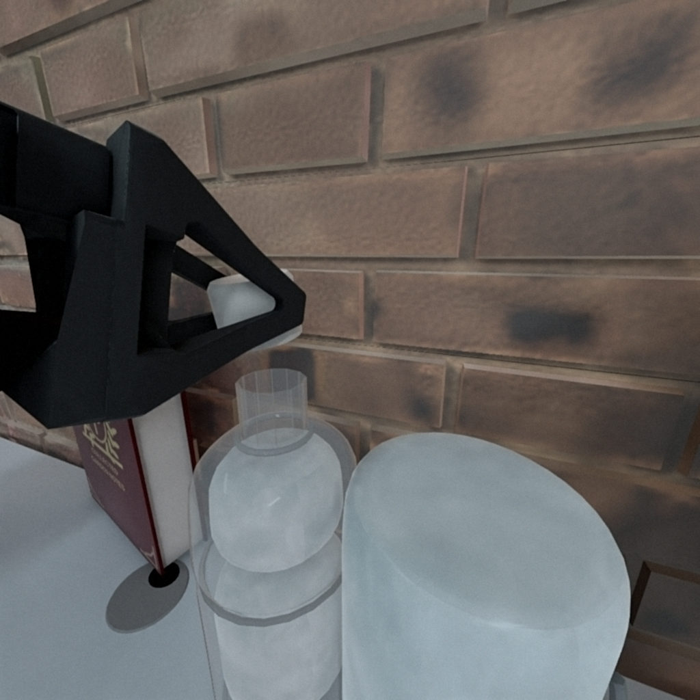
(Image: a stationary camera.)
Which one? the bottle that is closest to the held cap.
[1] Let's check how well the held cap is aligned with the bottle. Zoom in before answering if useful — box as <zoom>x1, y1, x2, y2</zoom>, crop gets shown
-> <zoom>170, 260, 360, 450</zoom>
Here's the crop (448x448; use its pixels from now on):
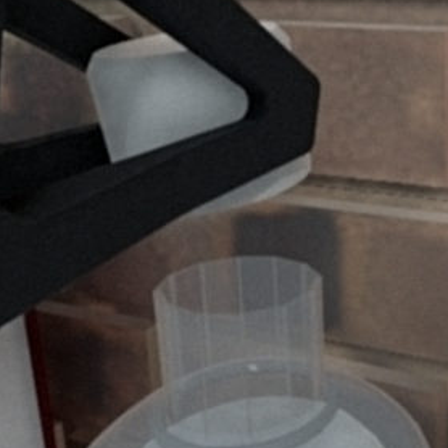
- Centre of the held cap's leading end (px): [220, 181]
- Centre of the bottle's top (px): [239, 283]
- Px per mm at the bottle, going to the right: 5.2
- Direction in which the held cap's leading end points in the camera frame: [0.12, 0.91, 0.39]
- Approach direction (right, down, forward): [-0.01, 0.96, 0.28]
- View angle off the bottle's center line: 69°
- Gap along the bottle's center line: 18.4 mm
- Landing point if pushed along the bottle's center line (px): [226, 264]

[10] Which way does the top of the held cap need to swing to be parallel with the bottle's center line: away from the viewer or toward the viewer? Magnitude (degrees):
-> Away, 5°

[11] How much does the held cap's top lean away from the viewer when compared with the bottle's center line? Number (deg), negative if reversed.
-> -5

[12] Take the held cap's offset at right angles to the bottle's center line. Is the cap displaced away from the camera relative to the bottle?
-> Yes

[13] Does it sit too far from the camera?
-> Yes.

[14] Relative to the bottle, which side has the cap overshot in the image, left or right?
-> Left

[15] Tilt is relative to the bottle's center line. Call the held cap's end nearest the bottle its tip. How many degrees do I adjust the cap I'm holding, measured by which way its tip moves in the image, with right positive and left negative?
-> -9°
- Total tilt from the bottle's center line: 10°
